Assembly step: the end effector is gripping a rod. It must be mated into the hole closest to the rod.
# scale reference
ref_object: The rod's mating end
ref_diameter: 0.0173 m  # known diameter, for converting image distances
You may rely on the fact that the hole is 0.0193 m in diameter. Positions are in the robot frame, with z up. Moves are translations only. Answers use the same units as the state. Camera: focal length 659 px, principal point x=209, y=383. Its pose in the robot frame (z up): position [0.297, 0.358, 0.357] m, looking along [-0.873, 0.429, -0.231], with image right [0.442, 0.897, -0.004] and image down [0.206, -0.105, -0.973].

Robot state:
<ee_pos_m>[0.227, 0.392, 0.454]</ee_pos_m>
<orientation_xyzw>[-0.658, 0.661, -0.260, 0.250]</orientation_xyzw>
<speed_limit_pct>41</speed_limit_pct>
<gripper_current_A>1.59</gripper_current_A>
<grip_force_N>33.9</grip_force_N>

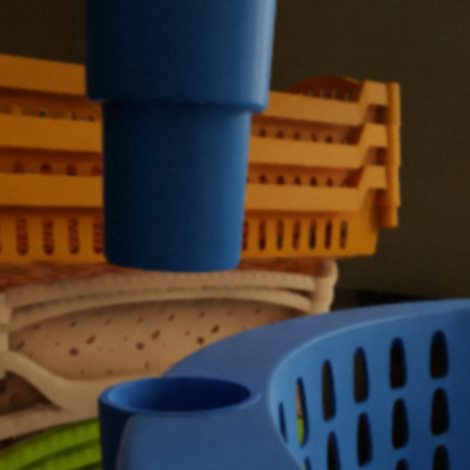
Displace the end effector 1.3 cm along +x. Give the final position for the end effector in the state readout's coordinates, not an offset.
[0.240, 0.392, 0.454]
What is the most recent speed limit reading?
41%
